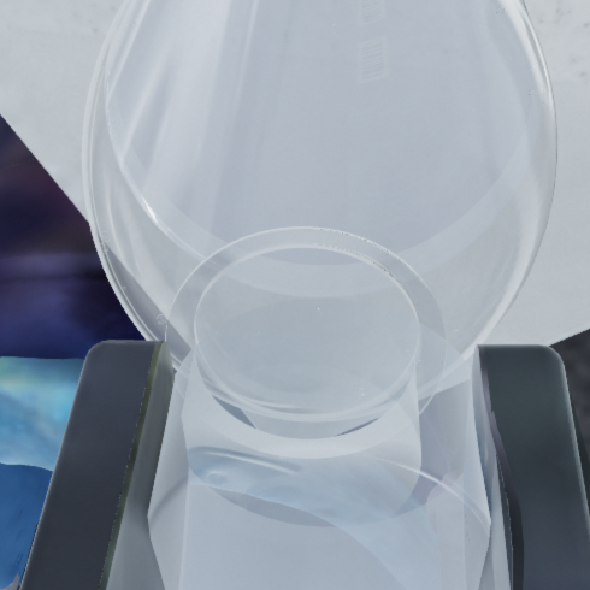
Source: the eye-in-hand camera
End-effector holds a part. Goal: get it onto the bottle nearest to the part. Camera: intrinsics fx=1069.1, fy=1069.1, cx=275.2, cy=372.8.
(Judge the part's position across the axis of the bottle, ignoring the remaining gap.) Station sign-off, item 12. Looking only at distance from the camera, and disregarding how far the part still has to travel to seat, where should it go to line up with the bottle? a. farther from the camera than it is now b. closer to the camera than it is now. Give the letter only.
a
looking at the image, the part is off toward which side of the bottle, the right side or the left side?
the right side
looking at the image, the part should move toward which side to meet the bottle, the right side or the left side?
the left side
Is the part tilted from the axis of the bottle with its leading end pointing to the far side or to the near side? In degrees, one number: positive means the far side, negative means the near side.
-3
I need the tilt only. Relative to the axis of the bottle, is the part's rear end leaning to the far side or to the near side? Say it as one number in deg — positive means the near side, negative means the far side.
-3
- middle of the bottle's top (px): (304, 357)
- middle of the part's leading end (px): (324, 423)
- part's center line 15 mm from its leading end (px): (319, 548)
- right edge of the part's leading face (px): (482, 432)
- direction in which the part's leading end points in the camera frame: [0.06, -0.66, 0.75]
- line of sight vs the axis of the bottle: 38°
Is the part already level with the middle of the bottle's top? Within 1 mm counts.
no
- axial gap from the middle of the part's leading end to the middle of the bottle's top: 23.4 mm
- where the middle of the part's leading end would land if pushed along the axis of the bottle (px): (329, 285)
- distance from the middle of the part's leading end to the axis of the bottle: 10.7 mm
